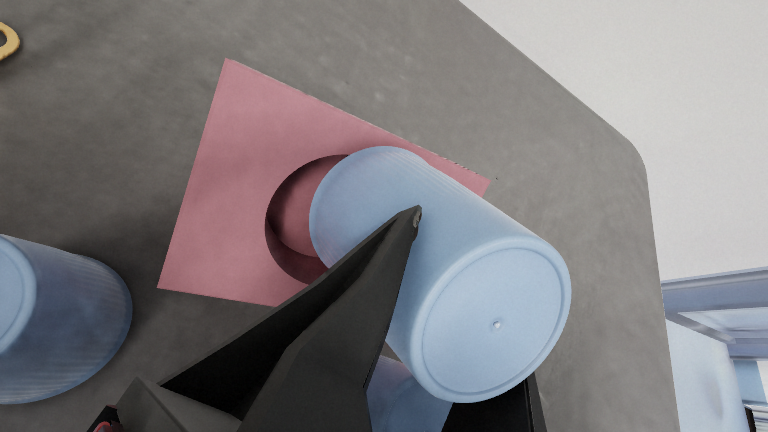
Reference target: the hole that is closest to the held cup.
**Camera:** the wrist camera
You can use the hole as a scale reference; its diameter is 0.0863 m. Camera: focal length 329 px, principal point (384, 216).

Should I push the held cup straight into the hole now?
No. Swing the held cup's back end 5.9° toward the bottom of the picture, pivoting on its leading end. Move the held cup 0.0226 m to the left and 0.0048 m toward the bottom of the picture. Then guide it straight in.
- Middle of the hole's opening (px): (341, 226)
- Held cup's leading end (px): (381, 218)
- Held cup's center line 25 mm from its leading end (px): (396, 232)
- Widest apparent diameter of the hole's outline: 147 px
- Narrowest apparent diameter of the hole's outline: 130 px
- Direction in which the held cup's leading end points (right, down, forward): [-0.33, -0.29, 0.90]
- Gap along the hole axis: 0.0065 m
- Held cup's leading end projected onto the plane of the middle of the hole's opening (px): (378, 214)
